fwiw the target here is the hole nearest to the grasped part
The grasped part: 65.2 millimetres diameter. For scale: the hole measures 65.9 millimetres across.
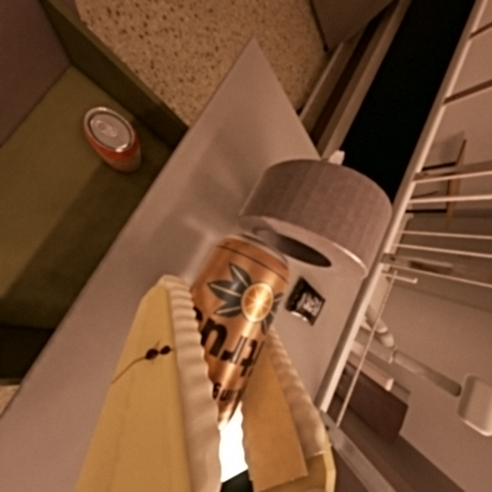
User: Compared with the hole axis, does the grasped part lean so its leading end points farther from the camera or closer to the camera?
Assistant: farther

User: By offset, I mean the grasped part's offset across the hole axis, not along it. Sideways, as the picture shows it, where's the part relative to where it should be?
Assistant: Too far left

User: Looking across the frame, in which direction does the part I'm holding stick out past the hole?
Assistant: To the left.

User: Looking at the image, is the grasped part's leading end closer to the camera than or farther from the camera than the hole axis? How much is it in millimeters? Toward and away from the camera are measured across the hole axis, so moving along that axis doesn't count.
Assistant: Hard to tell from this view: probably between 12.0 mm closer and 3.0 mm farther. A closer look or another angle would help.

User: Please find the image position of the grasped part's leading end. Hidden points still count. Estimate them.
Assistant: (258, 250)

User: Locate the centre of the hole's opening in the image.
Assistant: (290, 249)

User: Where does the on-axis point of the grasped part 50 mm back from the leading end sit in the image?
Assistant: (229, 307)

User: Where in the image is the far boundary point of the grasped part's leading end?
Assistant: (257, 258)

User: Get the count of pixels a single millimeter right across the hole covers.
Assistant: 1.2

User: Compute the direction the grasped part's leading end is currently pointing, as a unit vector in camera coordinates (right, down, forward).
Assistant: [0.46, -0.85, 0.27]

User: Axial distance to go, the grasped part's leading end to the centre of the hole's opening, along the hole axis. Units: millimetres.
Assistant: 14.1 mm

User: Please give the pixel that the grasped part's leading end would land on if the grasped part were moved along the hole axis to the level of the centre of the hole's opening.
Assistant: (265, 235)

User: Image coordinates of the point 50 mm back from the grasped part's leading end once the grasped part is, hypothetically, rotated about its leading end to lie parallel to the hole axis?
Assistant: (229, 305)
